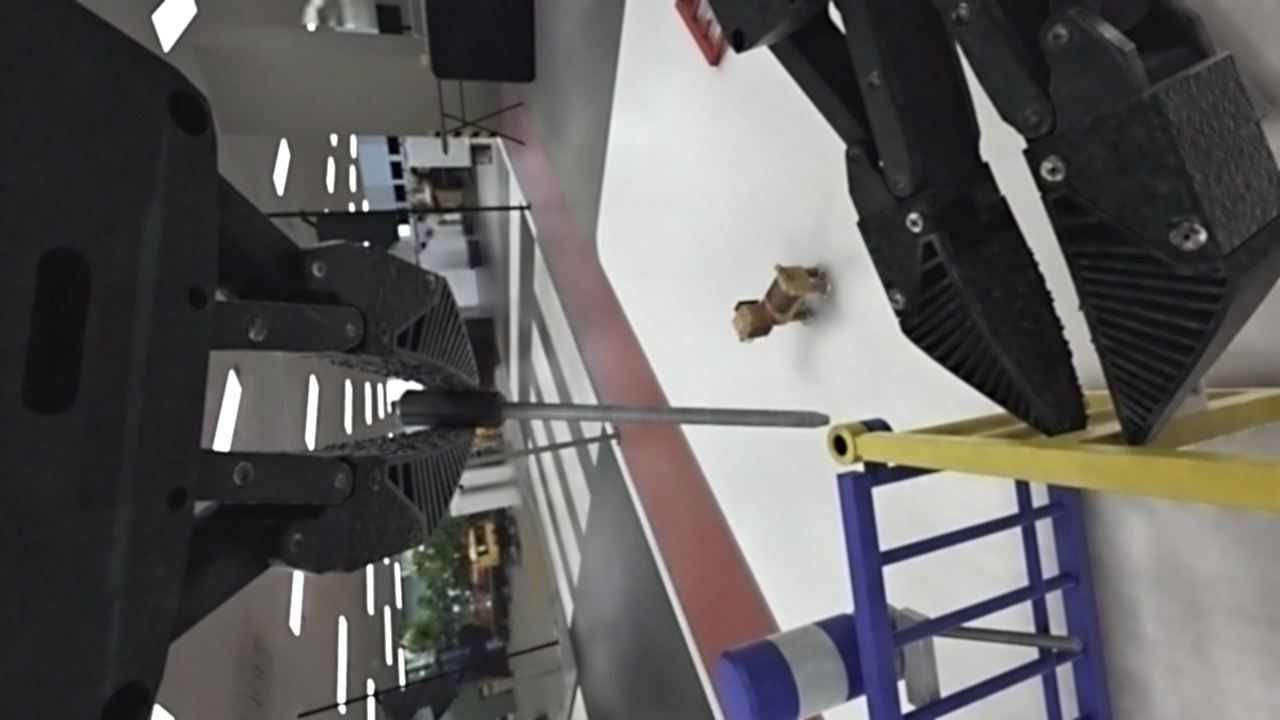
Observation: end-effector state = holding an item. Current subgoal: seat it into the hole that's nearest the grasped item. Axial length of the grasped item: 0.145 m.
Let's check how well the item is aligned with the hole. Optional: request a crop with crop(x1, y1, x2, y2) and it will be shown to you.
crop(710, 360, 860, 510)
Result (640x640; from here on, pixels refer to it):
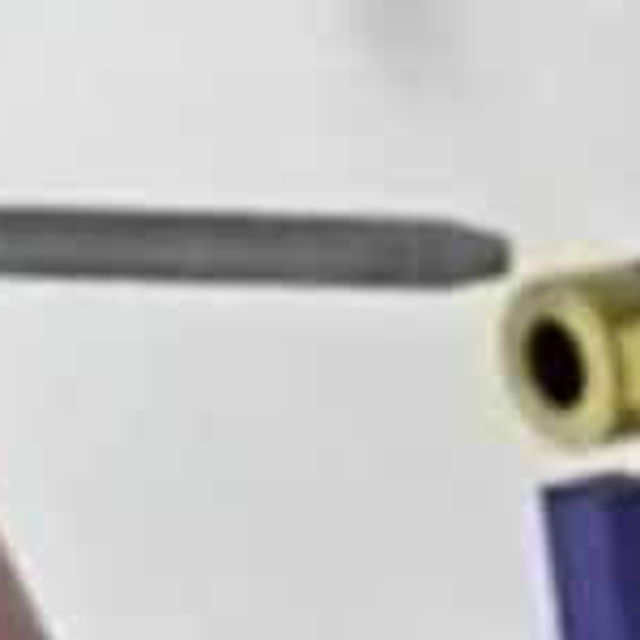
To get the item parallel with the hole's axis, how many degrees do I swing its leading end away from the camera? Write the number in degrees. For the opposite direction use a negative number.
20.3
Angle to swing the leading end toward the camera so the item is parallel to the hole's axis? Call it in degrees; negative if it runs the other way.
-20.3
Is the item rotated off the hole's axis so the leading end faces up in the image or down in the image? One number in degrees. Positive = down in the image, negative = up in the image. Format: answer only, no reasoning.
12.5
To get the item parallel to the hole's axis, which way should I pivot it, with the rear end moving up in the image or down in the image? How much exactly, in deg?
down, 12.5°
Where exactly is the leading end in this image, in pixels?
(506, 256)
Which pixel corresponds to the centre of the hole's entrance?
(554, 364)
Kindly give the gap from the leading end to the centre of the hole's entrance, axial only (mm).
3.2 mm
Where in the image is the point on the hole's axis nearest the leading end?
(521, 371)
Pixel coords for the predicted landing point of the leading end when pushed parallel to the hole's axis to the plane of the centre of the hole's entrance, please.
(540, 250)
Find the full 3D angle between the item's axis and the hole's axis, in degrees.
23.7°
